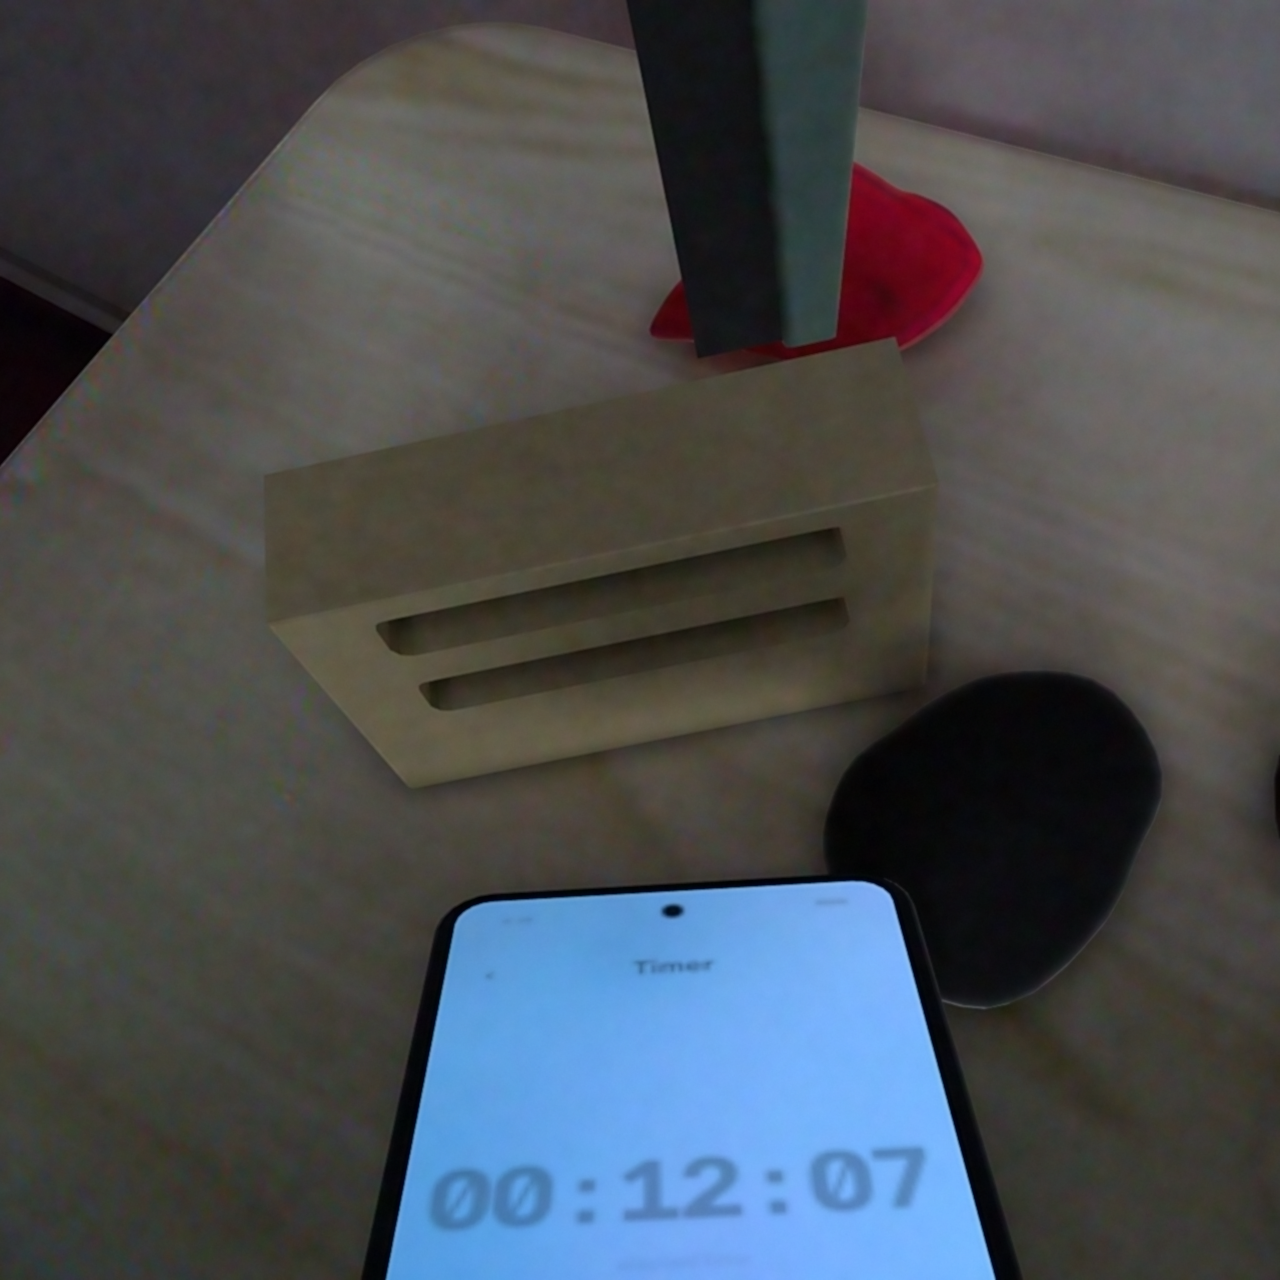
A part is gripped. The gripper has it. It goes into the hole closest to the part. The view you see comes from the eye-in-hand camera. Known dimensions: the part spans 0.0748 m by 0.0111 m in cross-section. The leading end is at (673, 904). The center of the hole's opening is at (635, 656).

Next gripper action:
Tilt the part's rear end 4° to the right and 36° further from the camera, pivoting on its leading end. Turn it 8° anticlockwise, as seen from its rear end. Then guide it straight in.
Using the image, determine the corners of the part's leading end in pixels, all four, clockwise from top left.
(465, 890), (879, 866), (879, 918), (473, 941)
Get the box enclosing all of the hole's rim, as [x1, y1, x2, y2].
[414, 594, 850, 714]
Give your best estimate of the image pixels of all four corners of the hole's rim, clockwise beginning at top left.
(414, 684), (848, 594), (850, 629), (436, 714)
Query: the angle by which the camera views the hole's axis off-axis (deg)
63
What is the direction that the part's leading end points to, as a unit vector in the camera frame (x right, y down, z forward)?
[0.00, -0.44, 0.90]
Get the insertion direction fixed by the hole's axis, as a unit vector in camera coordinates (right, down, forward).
[-0.14, -0.87, 0.47]
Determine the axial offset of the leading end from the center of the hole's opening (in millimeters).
45.4
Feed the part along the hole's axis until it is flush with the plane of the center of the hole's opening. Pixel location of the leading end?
(633, 658)
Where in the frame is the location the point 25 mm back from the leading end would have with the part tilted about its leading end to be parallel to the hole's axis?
(698, 1061)
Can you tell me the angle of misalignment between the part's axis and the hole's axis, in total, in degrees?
36
